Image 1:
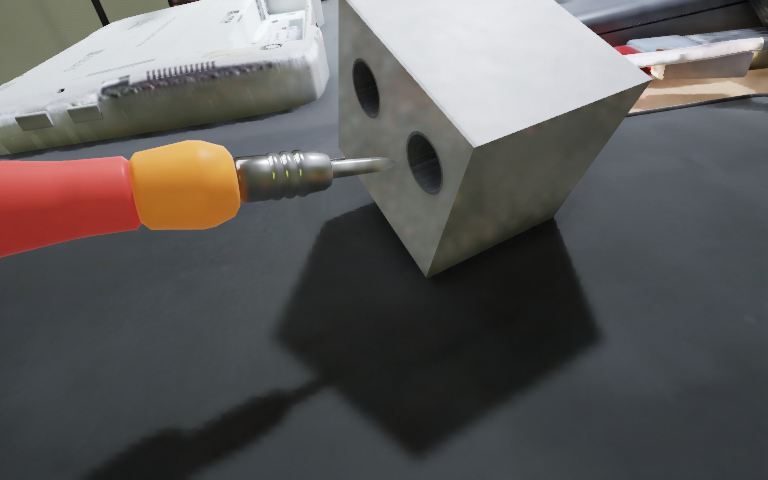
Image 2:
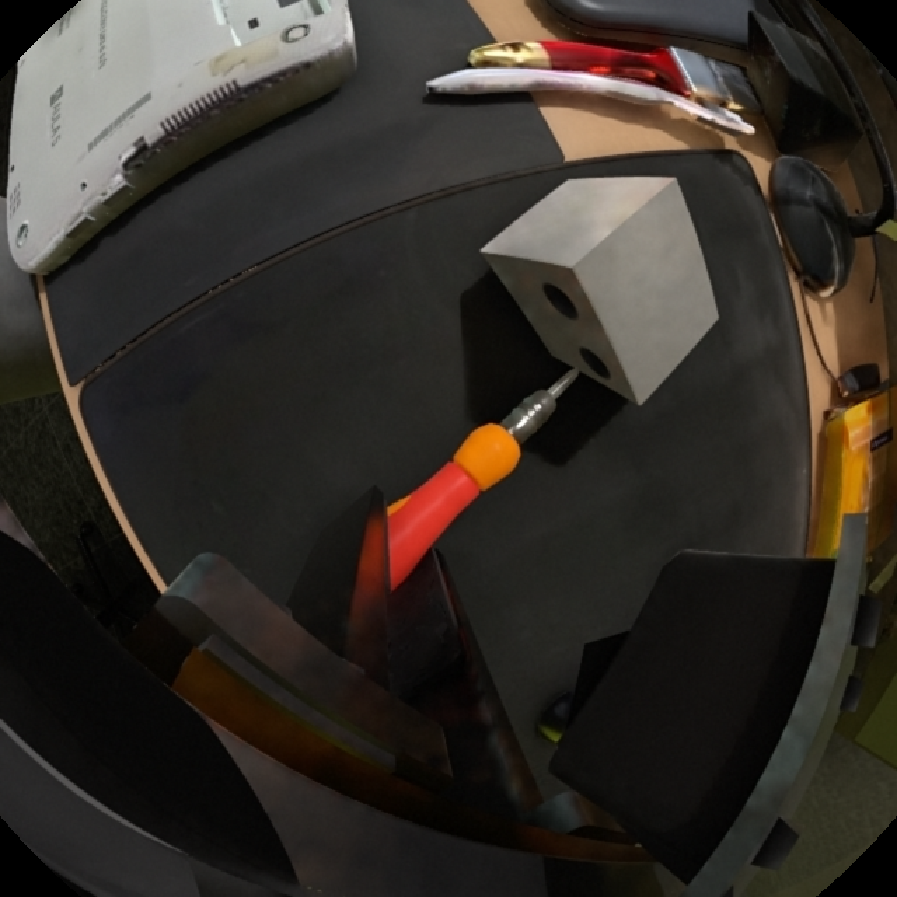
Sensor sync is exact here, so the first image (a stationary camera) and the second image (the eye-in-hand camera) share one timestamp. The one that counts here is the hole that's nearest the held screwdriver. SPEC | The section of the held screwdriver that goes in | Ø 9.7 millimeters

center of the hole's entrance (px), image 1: (423, 163)
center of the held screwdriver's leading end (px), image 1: (394, 162)
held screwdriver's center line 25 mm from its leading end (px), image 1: (285, 175)
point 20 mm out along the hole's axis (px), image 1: (345, 193)
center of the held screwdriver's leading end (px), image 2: (579, 367)
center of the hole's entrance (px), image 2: (594, 363)
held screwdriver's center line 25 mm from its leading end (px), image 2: (529, 416)
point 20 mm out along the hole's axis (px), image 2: (554, 403)
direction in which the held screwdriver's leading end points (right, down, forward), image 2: [0.73, -0.67, 0.13]
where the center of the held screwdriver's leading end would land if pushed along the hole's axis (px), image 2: (590, 356)
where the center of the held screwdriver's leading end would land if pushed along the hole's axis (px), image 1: (416, 154)

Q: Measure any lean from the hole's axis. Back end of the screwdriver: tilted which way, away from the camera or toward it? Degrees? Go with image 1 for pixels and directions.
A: Toward the camera, 3°

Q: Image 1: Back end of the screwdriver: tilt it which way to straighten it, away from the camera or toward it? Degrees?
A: Away from the camera, 3°

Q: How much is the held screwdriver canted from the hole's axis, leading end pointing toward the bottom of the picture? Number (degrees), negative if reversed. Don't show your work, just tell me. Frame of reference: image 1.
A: 12

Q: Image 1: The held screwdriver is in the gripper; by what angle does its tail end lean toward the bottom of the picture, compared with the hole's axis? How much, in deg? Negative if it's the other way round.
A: -12

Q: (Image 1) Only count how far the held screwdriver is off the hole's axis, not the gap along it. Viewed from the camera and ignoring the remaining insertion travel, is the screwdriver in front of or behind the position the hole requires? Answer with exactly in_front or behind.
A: behind

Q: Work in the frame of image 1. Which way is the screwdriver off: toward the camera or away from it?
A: Away from the camera, 2 mm.
